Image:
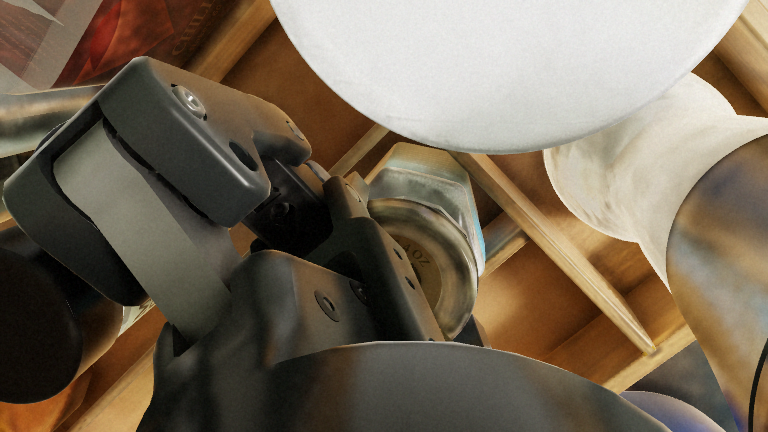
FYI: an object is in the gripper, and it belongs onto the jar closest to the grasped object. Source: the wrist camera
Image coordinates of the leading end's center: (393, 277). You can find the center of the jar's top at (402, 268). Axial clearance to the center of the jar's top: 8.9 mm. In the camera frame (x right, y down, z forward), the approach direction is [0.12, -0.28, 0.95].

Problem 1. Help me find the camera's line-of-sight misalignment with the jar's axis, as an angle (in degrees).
22.0
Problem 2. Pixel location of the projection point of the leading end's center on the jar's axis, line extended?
(400, 279)
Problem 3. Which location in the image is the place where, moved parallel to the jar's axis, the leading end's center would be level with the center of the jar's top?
(396, 266)
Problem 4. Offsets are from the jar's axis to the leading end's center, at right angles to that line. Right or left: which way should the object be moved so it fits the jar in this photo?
right
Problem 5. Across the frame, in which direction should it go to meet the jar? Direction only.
right
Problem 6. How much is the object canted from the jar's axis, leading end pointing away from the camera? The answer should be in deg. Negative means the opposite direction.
-2.8
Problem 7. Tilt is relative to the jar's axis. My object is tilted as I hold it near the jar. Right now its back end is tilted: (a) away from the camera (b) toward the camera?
a
